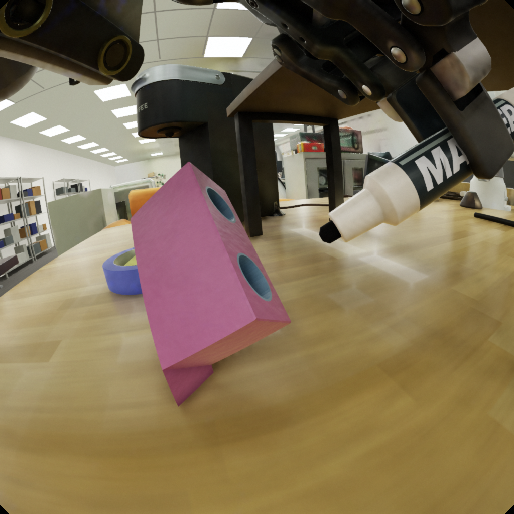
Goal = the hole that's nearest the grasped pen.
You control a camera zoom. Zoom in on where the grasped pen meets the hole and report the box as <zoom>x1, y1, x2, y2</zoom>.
<zoom>130, 100, 420, 390</zoom>
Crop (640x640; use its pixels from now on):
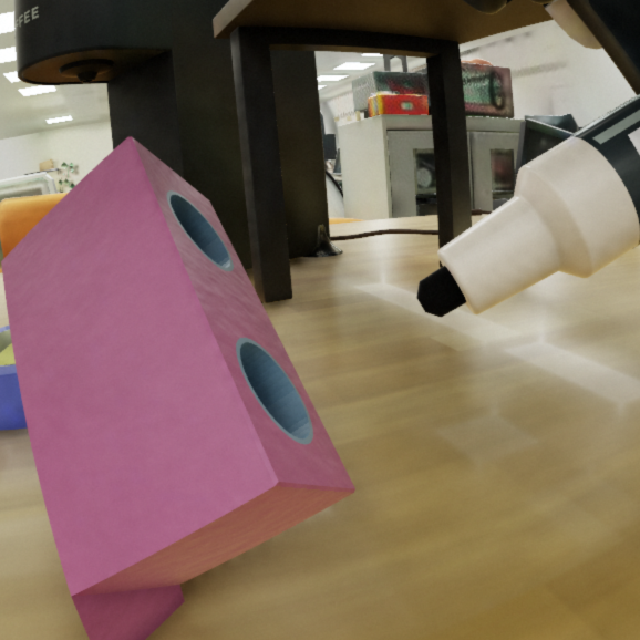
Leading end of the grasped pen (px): [421, 304]
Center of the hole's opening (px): [276, 389]
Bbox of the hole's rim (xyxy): [240, 342, 309, 438]
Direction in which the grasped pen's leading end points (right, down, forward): [-0.82, 0.51, 0.26]
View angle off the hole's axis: 72.2 deg
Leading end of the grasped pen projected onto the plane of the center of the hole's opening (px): [271, 404]
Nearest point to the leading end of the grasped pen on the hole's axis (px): [415, 295]
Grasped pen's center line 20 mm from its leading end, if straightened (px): [535, 225]
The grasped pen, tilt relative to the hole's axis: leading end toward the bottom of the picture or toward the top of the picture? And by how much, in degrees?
3.0 deg up
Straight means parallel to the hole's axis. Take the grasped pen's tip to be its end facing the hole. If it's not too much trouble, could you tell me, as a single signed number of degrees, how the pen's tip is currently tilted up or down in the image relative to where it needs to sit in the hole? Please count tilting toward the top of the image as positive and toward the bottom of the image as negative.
+3.0°
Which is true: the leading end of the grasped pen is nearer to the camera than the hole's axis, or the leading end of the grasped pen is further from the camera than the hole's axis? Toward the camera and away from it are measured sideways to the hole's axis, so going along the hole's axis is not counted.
Nearer
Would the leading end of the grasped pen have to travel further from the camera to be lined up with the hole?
Yes
